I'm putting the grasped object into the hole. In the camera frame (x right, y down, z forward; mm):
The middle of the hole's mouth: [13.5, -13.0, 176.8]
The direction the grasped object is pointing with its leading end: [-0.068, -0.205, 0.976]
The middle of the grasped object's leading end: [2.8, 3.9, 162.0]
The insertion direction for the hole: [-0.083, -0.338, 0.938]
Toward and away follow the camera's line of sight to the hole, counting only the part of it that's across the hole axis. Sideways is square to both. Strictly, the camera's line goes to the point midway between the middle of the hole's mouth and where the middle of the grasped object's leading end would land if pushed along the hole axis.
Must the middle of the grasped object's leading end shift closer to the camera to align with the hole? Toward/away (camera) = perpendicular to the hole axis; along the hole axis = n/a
Yes
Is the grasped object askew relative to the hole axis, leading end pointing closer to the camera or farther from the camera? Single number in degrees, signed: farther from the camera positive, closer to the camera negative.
7.7
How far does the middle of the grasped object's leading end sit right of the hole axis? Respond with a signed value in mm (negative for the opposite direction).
-15
